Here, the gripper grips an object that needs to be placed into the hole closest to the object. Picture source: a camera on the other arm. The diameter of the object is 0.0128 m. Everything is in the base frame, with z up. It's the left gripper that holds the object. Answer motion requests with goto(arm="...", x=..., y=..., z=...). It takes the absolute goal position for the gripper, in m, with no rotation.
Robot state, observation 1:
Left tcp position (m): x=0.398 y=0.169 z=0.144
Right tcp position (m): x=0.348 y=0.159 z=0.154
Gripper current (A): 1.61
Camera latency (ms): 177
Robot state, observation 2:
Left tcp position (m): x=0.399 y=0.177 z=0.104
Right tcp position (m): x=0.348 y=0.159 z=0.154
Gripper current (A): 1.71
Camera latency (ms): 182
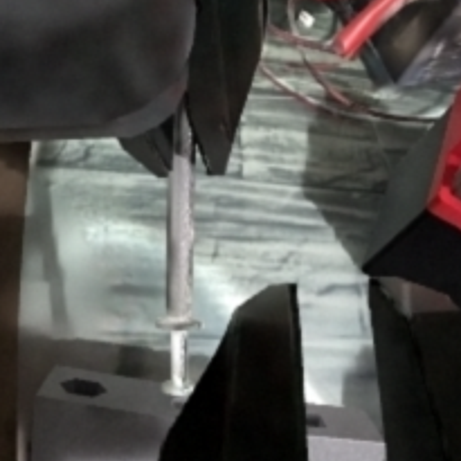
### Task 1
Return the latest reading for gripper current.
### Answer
1.71 A

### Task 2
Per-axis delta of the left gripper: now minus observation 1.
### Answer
x=0.001 y=0.008 z=-0.040

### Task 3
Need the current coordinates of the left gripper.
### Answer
x=0.399 y=0.177 z=0.104
